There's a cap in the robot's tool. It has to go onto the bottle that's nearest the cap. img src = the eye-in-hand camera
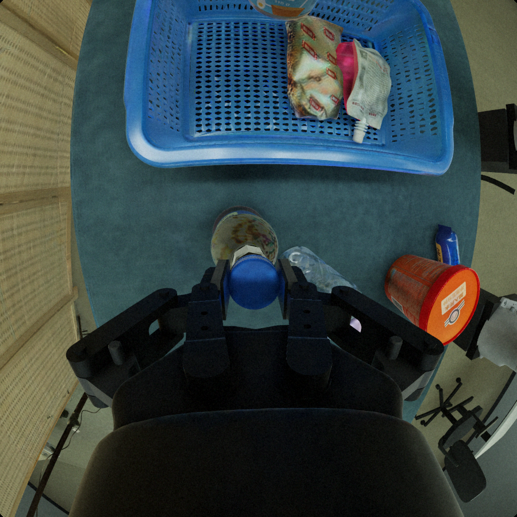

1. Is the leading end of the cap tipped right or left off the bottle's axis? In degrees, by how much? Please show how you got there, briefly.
Leading end at (253, 278)
10 mm back along its center line: (253, 282)
If it were straight, that would be at (255, 284)
The difference has a component of 0.6 px left
At about 1.71 px/mm, that's 0.6 / 1.71 = 0.4 mm
Its back end leans asin(0.4 / 10) = 2° that way, so its leading end points right
Final answer: right, 2 degrees
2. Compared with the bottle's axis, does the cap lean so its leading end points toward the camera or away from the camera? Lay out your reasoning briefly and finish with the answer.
If it were straight, the cap would be seen about 22° from end-on
It's seen about 11° from end-on
Its back end leans 22 - 11 = 11° toward the camera, so its leading end points away from the camera
Final answer: away
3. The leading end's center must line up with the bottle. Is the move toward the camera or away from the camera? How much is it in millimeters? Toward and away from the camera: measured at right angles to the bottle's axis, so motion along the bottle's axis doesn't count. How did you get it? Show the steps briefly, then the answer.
Leading end at (253, 278), bottle at (251, 267)
Gap along the axis ≈ 13.3 mm
Pushed straight on, it lands at (251, 271)
Its miss has a component of 3.8 px away from the camera
Scale that way ≈ 1.4 px/mm
Offset = 3.8 / 1.4 = 2.7 mm
Final answer: toward, 2.7 mm
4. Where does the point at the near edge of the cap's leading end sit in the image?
(246, 255)
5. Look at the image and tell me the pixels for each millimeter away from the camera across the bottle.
1.4
